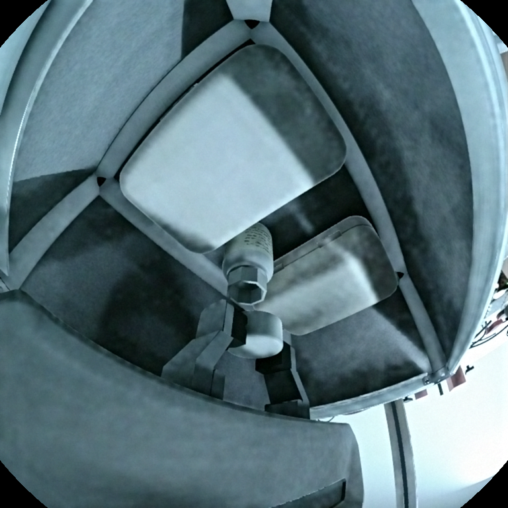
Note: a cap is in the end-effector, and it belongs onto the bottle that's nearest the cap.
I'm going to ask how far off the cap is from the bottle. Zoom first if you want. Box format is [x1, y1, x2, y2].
[190, 260, 310, 380]
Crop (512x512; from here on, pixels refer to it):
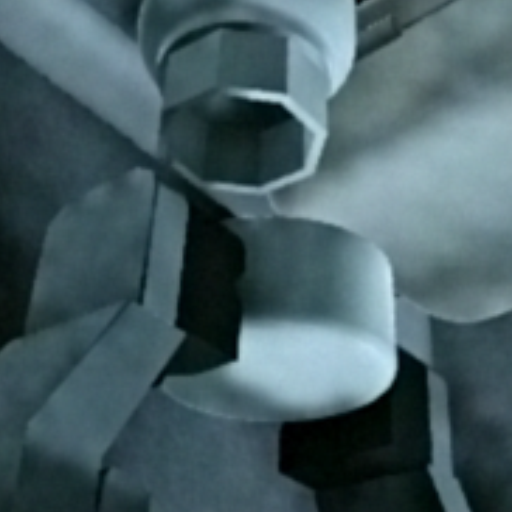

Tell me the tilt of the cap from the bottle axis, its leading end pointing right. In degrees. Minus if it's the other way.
0

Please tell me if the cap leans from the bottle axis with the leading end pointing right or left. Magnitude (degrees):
0°

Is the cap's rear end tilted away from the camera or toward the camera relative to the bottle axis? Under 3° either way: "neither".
neither
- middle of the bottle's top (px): [239, 143]
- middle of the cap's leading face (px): [273, 277]
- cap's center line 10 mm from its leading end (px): [271, 348]
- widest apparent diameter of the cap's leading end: 234 px
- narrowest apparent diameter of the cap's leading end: 116 px
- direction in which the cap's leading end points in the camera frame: [0.02, -0.67, 0.74]
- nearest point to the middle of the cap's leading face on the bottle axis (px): [232, 269]
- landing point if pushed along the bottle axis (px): [277, 152]
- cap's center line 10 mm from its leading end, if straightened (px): [271, 348]
